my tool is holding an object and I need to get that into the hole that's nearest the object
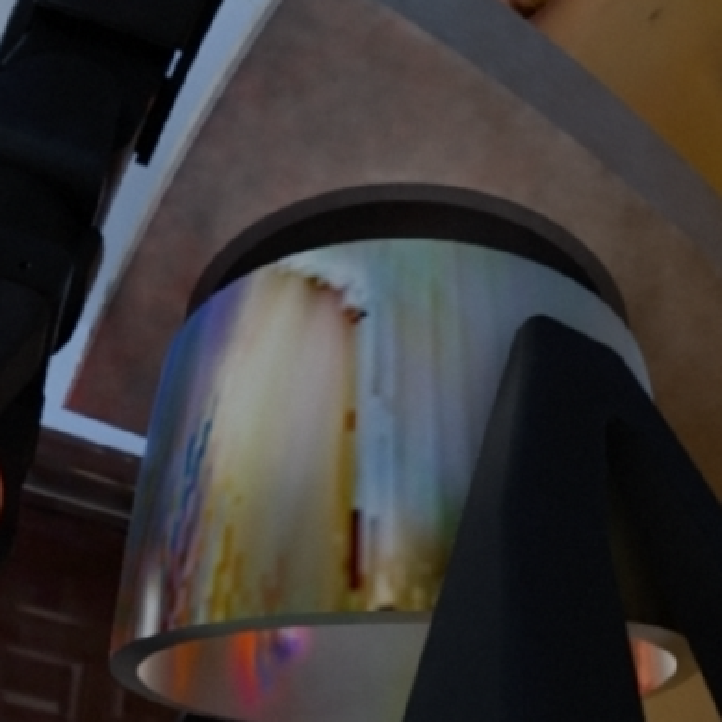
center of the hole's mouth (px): (406, 367)
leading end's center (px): (404, 425)
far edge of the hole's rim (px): (404, 473)
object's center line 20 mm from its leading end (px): (405, 530)
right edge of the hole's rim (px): (606, 373)
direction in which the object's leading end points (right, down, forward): [-0.03, -0.87, 0.50]
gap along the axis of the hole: 22.2 mm
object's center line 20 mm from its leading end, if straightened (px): (403, 529)
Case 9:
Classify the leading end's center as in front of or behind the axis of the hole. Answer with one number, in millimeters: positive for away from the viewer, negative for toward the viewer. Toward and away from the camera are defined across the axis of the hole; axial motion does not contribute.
-11.1
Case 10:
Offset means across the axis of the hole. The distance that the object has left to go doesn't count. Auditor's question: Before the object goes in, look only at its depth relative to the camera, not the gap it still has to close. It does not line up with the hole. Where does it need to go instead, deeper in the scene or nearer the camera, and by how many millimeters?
Deeper in the scene, 11.1 mm
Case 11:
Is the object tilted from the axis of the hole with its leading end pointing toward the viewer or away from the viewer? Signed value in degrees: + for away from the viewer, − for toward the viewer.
-1
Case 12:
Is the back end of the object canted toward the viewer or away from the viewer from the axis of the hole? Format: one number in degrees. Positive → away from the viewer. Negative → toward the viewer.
1
